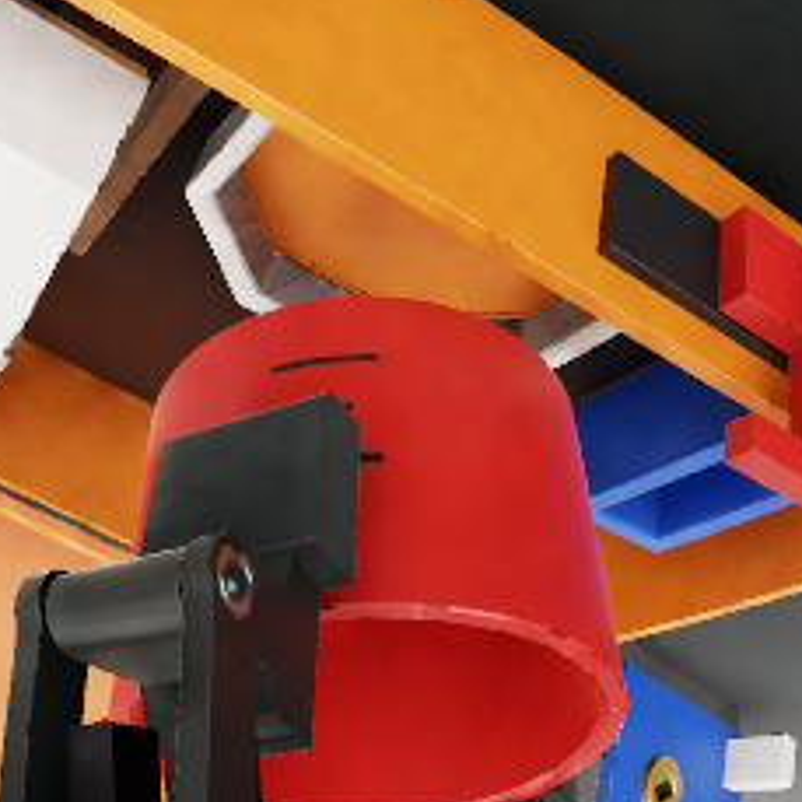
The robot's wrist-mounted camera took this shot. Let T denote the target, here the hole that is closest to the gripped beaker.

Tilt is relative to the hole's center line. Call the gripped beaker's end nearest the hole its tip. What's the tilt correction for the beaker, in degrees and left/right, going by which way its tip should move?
12° right
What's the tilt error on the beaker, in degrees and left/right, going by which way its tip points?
12° left
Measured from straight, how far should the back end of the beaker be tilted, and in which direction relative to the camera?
15°, away from the camera
